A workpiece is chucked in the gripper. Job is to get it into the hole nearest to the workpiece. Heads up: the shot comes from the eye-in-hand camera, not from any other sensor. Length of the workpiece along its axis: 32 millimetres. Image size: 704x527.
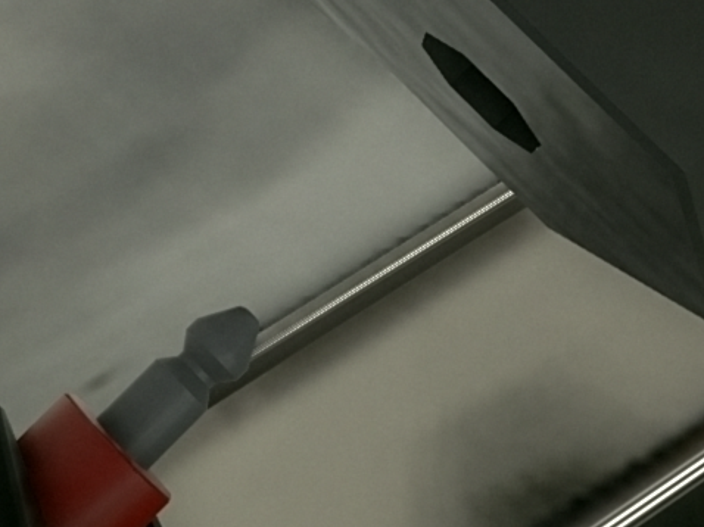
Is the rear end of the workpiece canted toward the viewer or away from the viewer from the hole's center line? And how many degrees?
8° toward
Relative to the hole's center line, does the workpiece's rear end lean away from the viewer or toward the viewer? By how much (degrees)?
8° toward
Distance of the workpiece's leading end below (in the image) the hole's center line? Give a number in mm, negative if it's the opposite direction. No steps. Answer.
0
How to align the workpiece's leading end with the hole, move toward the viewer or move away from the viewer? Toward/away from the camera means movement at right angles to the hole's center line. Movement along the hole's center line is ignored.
Toward
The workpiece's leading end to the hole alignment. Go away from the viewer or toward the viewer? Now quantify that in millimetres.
4 mm toward
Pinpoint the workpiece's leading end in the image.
[251, 313]
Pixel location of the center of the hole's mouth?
[479, 93]
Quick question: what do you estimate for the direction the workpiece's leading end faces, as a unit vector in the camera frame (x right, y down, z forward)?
[0.71, -0.69, 0.14]
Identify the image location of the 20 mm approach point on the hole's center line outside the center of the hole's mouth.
[298, 266]
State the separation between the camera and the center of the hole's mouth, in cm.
9.9 cm
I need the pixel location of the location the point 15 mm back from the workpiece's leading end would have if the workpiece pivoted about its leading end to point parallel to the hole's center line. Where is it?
[121, 438]
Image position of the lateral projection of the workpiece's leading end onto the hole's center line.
[248, 314]
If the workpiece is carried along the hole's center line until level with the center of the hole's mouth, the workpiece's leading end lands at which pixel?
[473, 101]
